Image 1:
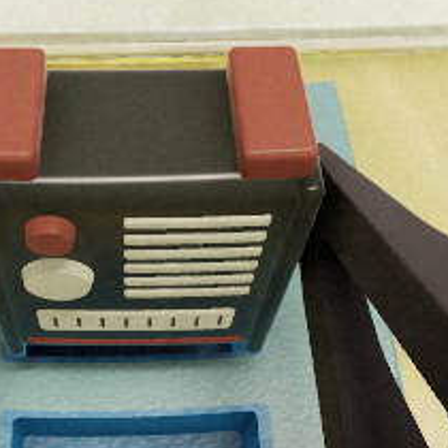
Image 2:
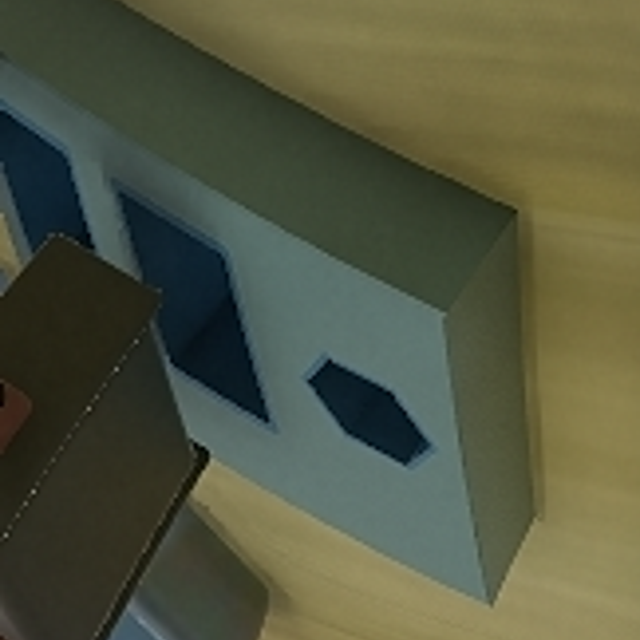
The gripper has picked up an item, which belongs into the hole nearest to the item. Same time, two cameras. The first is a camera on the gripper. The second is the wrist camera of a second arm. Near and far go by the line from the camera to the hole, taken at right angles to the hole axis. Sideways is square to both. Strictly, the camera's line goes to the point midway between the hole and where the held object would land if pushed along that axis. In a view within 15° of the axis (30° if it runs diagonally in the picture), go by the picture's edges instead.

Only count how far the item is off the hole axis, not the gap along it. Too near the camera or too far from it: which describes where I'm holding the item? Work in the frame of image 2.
Too far from it.
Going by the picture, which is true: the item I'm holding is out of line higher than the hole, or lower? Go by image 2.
higher
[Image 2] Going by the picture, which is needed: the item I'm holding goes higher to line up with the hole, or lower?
lower
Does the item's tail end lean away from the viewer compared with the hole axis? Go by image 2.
No
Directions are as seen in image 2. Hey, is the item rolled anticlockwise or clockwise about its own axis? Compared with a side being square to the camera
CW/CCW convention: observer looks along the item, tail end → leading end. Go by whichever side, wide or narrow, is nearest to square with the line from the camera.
Anticlockwise
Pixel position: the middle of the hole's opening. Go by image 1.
x=131, y=299
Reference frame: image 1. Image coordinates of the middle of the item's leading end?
x=134, y=302
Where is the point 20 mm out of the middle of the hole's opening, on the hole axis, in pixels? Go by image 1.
x=133, y=263
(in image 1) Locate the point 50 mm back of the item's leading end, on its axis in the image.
x=137, y=159
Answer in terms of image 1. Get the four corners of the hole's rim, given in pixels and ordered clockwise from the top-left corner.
x=19, y=246, x=237, y=242, x=250, y=350, x=14, y=355
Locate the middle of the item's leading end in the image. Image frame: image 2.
x=138, y=346
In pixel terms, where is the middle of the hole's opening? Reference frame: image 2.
x=194, y=315
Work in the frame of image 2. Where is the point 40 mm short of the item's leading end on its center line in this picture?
x=26, y=511
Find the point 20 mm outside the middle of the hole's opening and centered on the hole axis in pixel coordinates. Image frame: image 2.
x=135, y=390
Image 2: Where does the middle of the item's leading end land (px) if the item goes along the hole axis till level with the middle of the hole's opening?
x=174, y=302
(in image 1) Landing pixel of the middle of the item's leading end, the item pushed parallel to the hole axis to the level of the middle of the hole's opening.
x=132, y=322
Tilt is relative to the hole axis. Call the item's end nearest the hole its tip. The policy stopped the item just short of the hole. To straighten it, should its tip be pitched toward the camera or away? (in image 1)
Its tip should be pitched away from the camera.
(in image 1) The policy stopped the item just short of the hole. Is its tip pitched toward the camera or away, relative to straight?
Its tip is pitched toward the camera.
